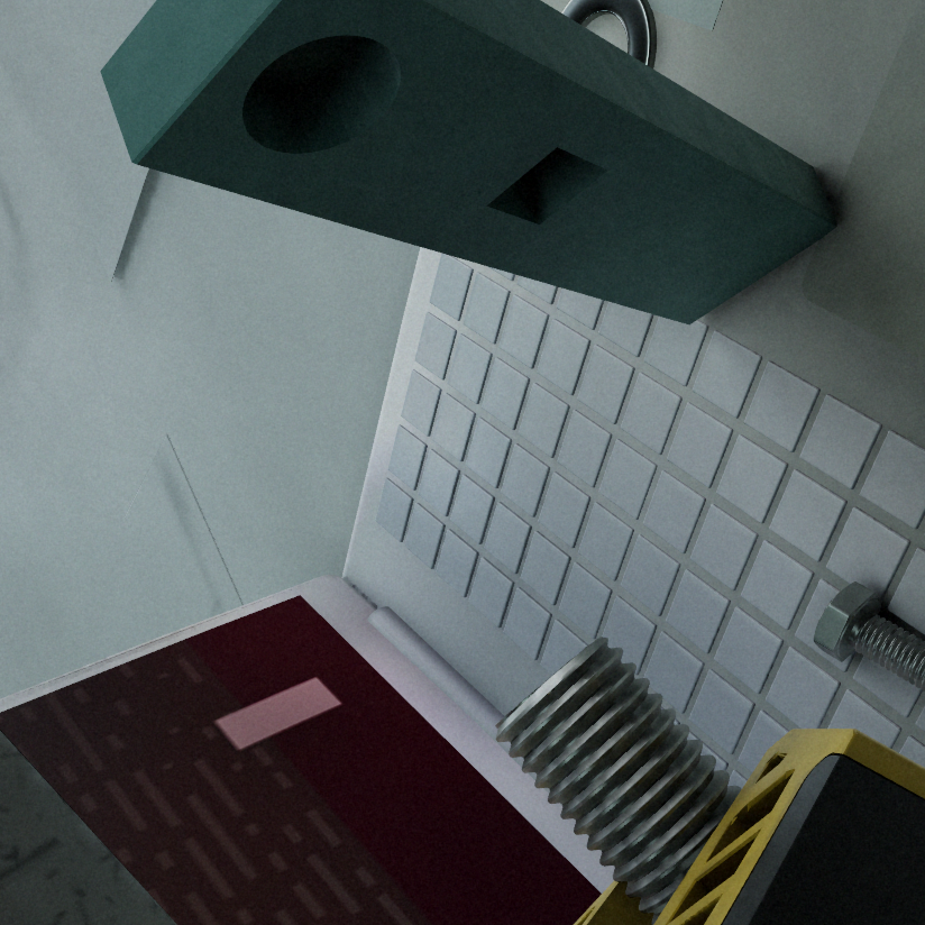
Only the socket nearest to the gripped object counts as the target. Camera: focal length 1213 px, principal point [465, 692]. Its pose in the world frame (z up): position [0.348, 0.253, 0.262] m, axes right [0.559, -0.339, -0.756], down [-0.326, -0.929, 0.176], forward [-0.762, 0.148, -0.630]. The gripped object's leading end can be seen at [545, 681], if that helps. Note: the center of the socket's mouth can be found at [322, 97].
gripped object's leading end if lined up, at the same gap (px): [542, 683]
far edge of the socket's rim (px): [340, 144]
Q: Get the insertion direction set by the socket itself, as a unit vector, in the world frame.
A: [0.00, 1.00, 0.00]
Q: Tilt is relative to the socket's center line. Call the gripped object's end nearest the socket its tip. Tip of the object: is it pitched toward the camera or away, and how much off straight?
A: Toward, 7°
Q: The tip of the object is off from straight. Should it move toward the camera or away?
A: away
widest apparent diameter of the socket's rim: 166 px
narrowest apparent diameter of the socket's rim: 106 px
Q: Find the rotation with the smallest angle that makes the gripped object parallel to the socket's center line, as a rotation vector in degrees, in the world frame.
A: [-19, 0, -9]
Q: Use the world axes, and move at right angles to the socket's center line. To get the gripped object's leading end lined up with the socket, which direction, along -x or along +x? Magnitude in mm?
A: 0.6 mm -x
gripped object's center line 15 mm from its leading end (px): [623, 773]
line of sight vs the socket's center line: 55°
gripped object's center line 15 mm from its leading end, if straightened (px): [588, 794]
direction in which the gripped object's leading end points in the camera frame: [-0.64, -0.76, 0.05]
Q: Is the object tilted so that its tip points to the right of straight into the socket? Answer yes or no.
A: no
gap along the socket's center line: 85.4 mm
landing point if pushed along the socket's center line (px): [324, 94]
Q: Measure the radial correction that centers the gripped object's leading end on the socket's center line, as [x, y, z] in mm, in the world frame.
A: [-0.6, 0.0, 0.1]
